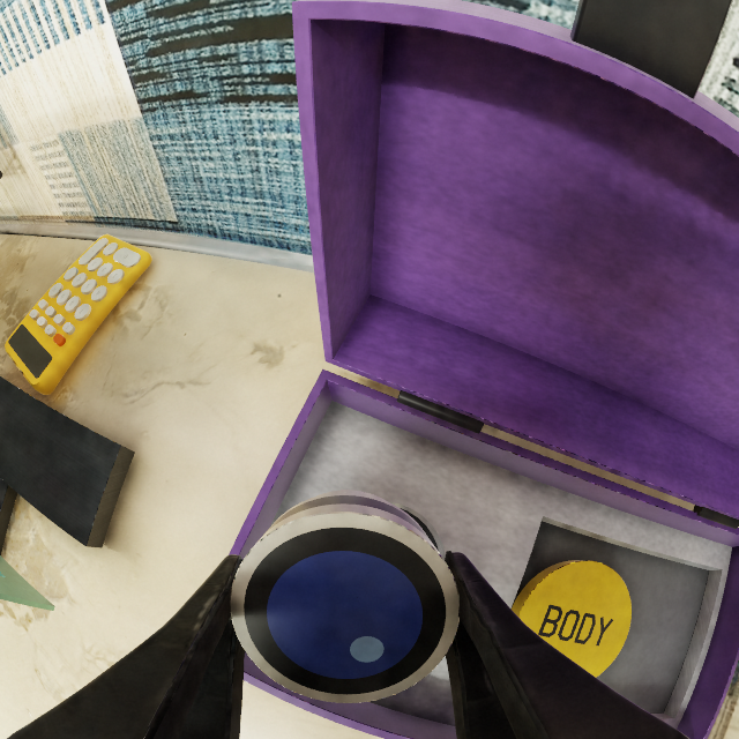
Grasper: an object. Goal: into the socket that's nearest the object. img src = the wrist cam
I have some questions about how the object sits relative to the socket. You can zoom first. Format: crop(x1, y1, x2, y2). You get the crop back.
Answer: crop(220, 420, 520, 720)
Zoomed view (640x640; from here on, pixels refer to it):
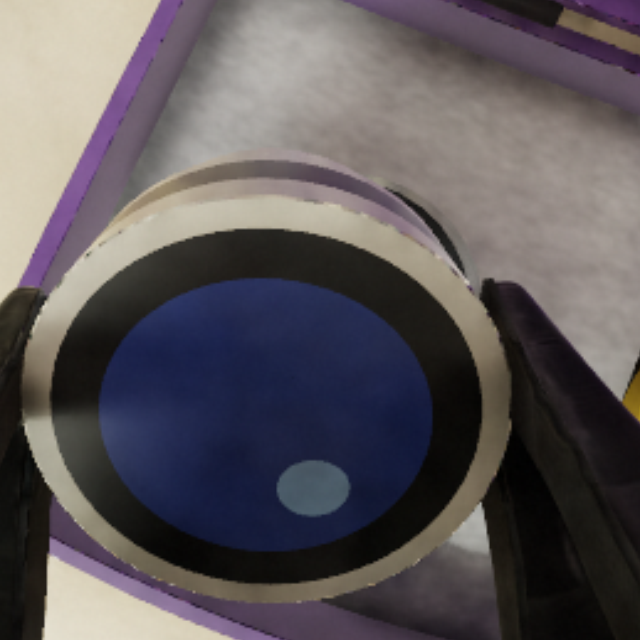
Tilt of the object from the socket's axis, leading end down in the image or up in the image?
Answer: up
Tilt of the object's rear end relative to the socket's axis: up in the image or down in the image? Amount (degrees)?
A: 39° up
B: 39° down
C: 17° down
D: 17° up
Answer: C
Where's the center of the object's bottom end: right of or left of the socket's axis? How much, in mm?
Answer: 11.5 mm left
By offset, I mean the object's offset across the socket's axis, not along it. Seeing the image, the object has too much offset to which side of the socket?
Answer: The left
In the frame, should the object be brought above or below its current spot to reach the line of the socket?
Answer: Below
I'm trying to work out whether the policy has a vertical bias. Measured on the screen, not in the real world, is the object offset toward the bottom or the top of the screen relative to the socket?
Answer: Top
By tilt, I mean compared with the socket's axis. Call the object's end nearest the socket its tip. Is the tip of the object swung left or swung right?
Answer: It's swung left.
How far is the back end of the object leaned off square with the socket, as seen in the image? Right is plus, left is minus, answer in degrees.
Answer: 2°
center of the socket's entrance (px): (339, 311)
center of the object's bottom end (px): (271, 293)
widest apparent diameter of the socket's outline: 289 px
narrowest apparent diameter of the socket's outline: 272 px
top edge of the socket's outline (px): (338, 171)
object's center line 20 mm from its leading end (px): (269, 339)
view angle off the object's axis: 19°
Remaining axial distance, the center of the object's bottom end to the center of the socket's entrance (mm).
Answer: Unclear from nearly end-on: roughly 29 to 47 mm. A side view would settle it.
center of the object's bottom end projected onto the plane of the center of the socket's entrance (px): (280, 285)
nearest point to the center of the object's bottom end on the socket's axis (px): (344, 325)
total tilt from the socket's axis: 17°
